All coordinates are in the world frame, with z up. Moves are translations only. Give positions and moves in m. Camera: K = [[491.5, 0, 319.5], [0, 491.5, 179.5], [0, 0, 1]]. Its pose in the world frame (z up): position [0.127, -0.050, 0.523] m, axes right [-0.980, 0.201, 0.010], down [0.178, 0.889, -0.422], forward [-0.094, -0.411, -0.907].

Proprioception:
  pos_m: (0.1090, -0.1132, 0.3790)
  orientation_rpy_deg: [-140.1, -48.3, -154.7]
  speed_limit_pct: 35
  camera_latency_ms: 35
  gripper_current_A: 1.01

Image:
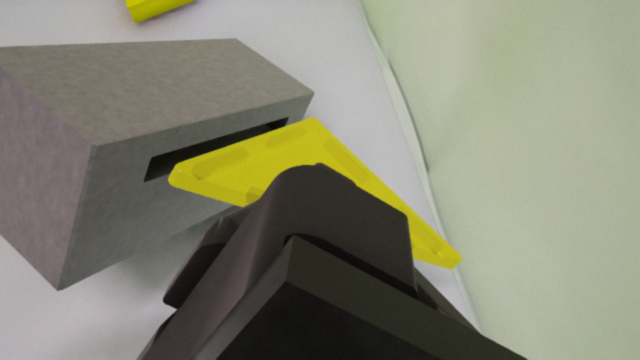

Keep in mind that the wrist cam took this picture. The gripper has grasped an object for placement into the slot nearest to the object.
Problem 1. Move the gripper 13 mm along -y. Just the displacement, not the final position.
(0.0000, -0.0130, 0.0000)
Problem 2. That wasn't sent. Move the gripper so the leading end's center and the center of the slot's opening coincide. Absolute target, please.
(0.1186, -0.1282, 0.3544)
